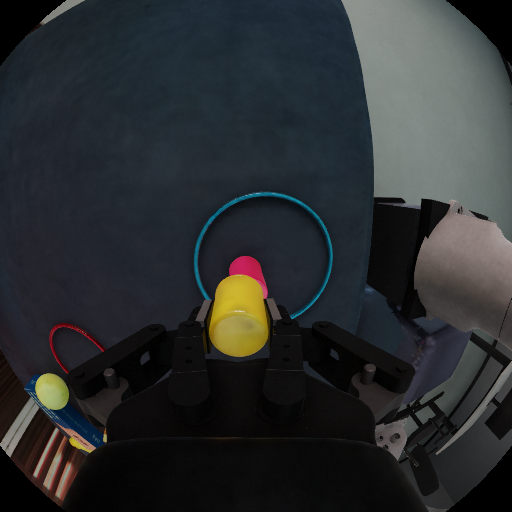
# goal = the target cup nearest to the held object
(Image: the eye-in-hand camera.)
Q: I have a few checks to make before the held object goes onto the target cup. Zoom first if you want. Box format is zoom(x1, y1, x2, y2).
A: zoom(180, 270, 280, 370)
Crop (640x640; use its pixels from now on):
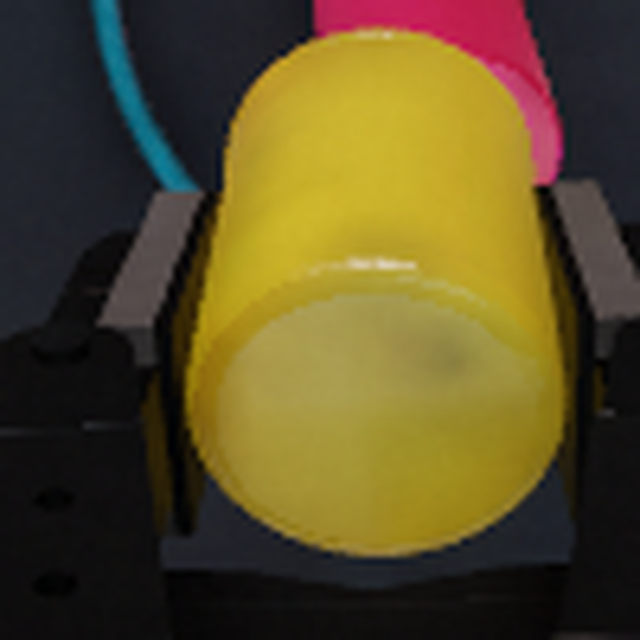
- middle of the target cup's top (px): [450, 158]
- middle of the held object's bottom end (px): [379, 171]
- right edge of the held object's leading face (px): [532, 149]
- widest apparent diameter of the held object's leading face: 307 px
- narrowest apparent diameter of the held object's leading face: 272 px
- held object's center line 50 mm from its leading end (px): [376, 418]
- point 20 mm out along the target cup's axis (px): [467, 236]
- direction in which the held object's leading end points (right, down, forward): [-0.06, -0.27, 0.96]
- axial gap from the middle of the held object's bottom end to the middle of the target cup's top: 2.6 mm
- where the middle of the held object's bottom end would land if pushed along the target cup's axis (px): [378, 162]
